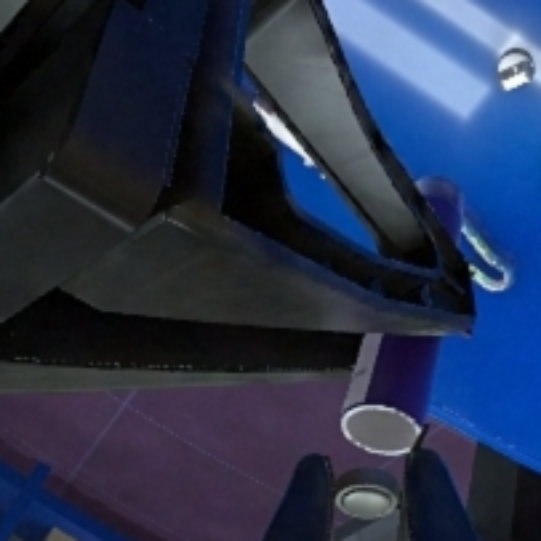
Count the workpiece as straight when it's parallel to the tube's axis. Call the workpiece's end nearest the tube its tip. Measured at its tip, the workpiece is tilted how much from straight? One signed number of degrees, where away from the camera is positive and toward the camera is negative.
+6°
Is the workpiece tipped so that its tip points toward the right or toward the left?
Its tip points toward the left.
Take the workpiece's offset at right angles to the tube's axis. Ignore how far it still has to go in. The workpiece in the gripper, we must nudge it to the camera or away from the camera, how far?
Away from the camera, 2.3 mm.
